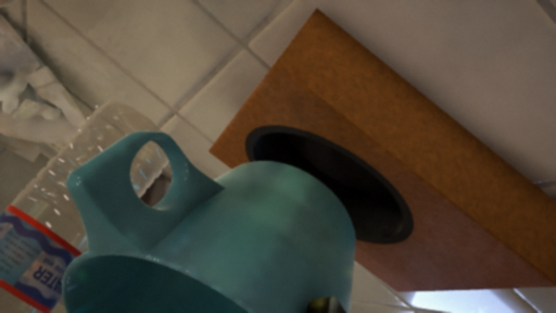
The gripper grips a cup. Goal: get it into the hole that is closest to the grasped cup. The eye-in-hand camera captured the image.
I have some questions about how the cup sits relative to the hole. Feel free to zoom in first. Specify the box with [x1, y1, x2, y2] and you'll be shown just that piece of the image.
[160, 13, 460, 313]
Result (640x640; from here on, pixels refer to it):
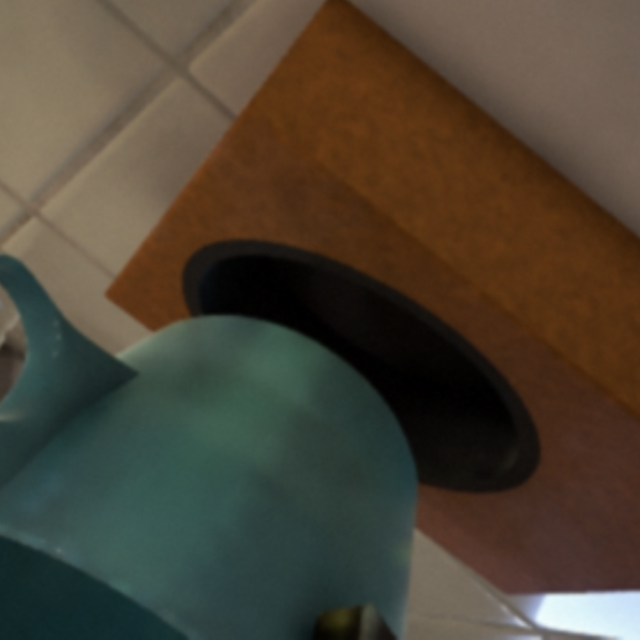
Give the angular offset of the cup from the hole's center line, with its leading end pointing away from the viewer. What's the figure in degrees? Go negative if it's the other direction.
23
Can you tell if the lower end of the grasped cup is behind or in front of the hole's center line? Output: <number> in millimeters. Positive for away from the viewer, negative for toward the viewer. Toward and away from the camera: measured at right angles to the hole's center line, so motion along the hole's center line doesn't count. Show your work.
Leading end at (267, 443), hole at (349, 376)
Gap along the axis ≈ 22.9 mm
Pushed straight in, it lands at (324, 351)
Its miss has a component of 7.5 px toward the viewer
Scale that way ≈ 2.03 px/mm
Offset = 7.5 / 2.03 = 3.7 mm
=> -3.7
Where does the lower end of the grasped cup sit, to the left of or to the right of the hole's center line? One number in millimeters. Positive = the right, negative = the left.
-7.0
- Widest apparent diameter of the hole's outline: 361 px
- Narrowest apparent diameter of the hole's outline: 149 px
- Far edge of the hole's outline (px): (315, 428)
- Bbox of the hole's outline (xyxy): [199, 255, 517, 481]
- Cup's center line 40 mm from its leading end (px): (169, 596)
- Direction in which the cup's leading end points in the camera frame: [0.41, -0.53, 0.74]
